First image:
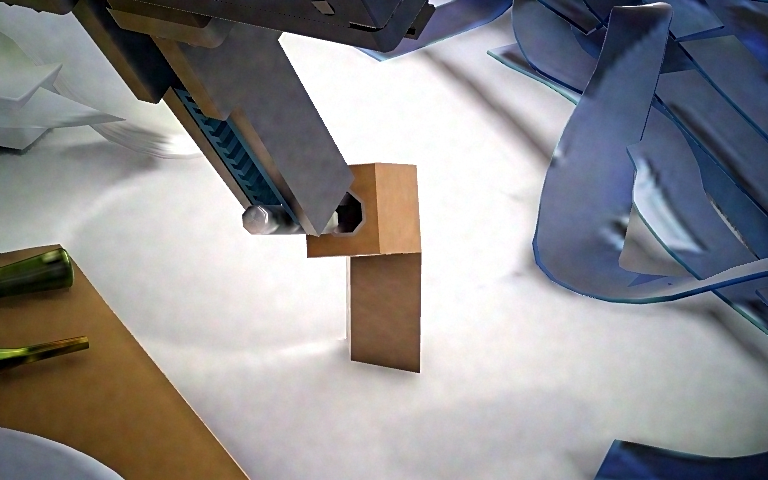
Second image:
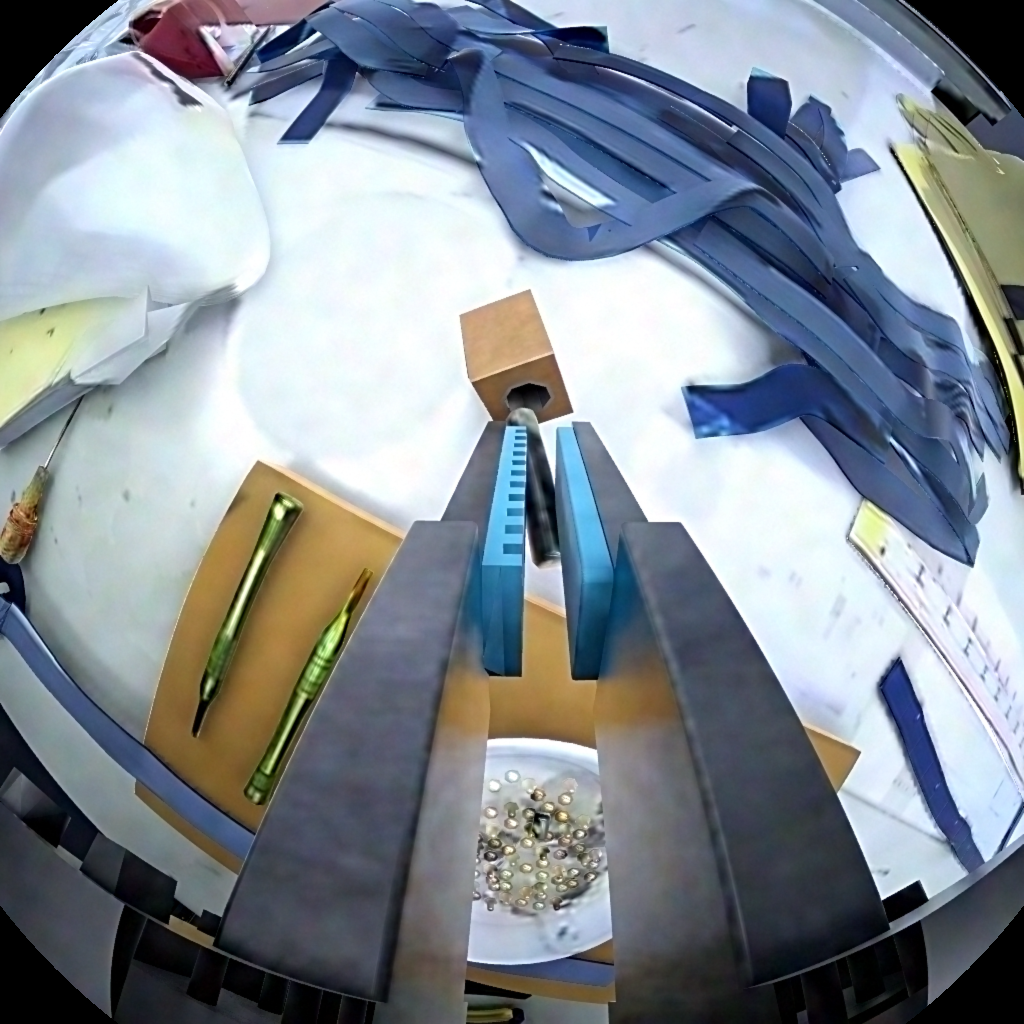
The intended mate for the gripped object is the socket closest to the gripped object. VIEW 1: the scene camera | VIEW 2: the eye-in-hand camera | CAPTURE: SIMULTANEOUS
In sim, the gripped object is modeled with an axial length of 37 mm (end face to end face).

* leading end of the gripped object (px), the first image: (326, 219)
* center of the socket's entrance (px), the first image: (342, 212)
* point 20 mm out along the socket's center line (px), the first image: (306, 212)
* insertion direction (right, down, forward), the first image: [0.39, -0.01, 0.92]
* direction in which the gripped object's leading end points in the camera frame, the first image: [0.40, -0.01, 0.91]
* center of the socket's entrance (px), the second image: (527, 398)
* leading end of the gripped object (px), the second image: (520, 415)
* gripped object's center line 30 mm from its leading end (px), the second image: (544, 529)
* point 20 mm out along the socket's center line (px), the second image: (546, 468)
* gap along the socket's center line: 2.7 mm
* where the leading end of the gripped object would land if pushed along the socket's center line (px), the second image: (518, 406)
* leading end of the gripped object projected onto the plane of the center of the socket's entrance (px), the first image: (331, 219)
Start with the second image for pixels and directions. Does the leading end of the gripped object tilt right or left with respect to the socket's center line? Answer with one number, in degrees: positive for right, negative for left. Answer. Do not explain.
1
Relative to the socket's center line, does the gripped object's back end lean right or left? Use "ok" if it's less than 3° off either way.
ok
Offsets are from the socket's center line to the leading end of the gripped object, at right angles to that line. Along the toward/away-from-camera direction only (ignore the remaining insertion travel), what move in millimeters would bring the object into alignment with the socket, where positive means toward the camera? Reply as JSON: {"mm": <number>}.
{"mm": 1.9}
